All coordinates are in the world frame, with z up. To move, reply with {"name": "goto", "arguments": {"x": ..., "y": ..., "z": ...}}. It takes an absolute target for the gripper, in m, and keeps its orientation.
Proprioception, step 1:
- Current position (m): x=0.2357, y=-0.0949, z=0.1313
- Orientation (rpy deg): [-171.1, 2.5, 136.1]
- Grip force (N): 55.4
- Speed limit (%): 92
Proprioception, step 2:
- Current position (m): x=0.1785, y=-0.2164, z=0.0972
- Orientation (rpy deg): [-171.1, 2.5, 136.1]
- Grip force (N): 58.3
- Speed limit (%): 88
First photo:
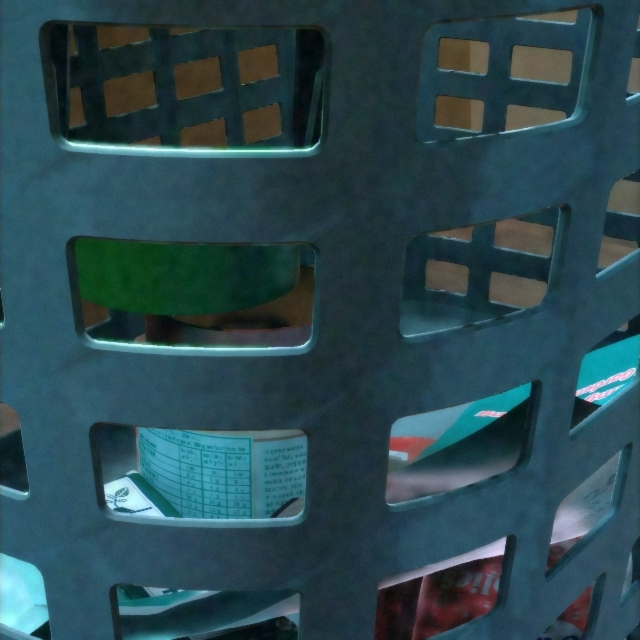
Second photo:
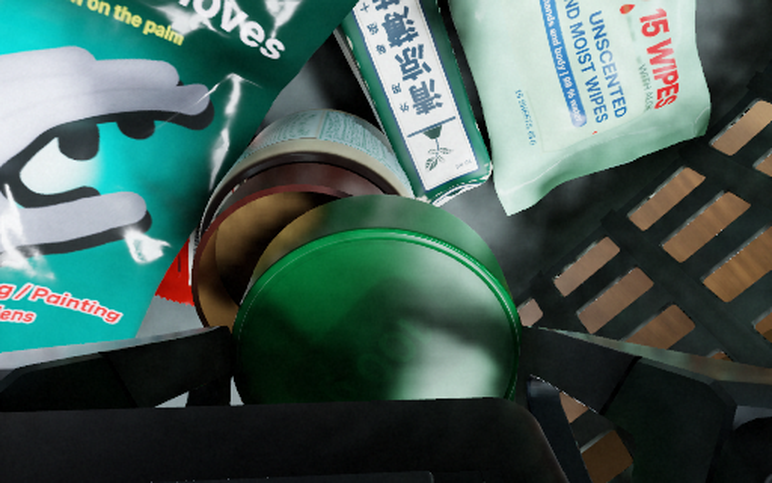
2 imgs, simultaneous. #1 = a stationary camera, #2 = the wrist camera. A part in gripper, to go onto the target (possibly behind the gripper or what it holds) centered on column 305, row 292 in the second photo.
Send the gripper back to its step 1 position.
{"name": "goto", "arguments": {"x": 0.2357, "y": -0.0949, "z": 0.1313}}
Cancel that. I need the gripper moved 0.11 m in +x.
{"name": "goto", "arguments": {"x": 0.2885, "y": -0.2164, "z": 0.0972}}
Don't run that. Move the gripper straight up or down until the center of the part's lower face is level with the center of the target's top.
{"name": "goto", "arguments": {"x": 0.1785, "y": -0.2164, "z": 0.0917}}
